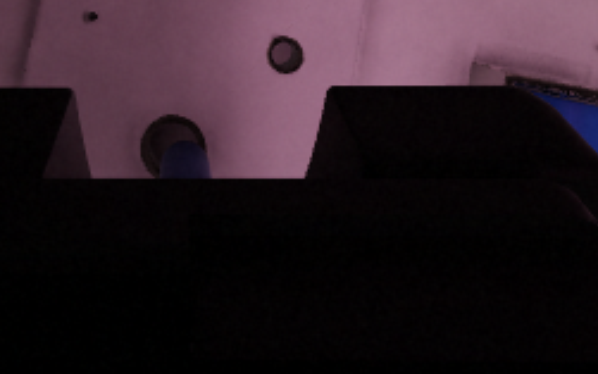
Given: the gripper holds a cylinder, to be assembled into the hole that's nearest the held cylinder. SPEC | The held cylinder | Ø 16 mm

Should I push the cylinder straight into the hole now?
Not yet. Move the cylinder 0.0037 m to the left and 0.0040 m nearer to the camera. Then guide it straight in.
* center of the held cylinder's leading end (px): [185, 165]
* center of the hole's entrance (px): [173, 148]
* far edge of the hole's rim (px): [174, 174]
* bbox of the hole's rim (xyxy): [148, 122, 198, 174]
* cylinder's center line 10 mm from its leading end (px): [185, 176]
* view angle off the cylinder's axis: 18.8°
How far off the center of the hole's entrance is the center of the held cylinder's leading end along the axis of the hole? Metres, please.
Can't tell exactly from this far: about 0.0000 to 0.0170 m. A closer look would help.
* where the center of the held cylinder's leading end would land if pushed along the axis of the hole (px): [184, 160]
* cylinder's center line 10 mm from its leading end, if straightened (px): [185, 176]
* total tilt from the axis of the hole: 0.4°
